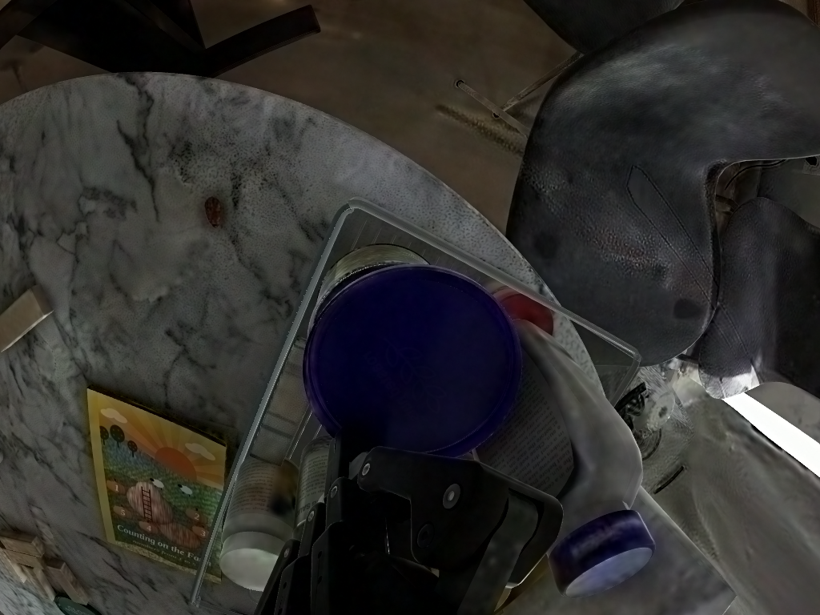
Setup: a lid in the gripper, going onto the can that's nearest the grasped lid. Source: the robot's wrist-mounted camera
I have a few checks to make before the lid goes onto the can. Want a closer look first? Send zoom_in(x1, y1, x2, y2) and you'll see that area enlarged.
zoom_in(230, 160, 610, 540)
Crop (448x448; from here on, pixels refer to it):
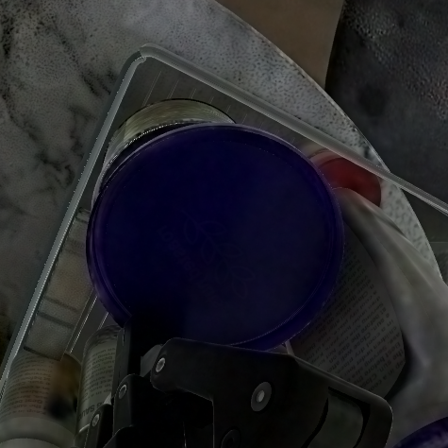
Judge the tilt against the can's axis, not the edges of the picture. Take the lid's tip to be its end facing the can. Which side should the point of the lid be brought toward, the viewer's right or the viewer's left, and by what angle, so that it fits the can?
The viewer's left, 3°
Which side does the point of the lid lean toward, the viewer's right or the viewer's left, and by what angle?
The viewer's right, 3°
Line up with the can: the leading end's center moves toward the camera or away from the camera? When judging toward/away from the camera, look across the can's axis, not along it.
Away
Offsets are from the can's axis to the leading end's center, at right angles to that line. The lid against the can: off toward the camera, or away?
toward the camera
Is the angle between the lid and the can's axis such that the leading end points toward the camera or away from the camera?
Away
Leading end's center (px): [215, 247]
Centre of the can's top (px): [189, 216]
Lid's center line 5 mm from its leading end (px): [216, 253]
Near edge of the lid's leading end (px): [181, 127]
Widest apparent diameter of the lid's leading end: 245 px
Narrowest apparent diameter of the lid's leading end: 225 px
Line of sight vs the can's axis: 22 deg
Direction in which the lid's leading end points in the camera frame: [-0.07, -0.26, 0.96]
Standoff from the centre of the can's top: 48 mm
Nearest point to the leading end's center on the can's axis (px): [202, 267]
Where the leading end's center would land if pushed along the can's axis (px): [199, 199]
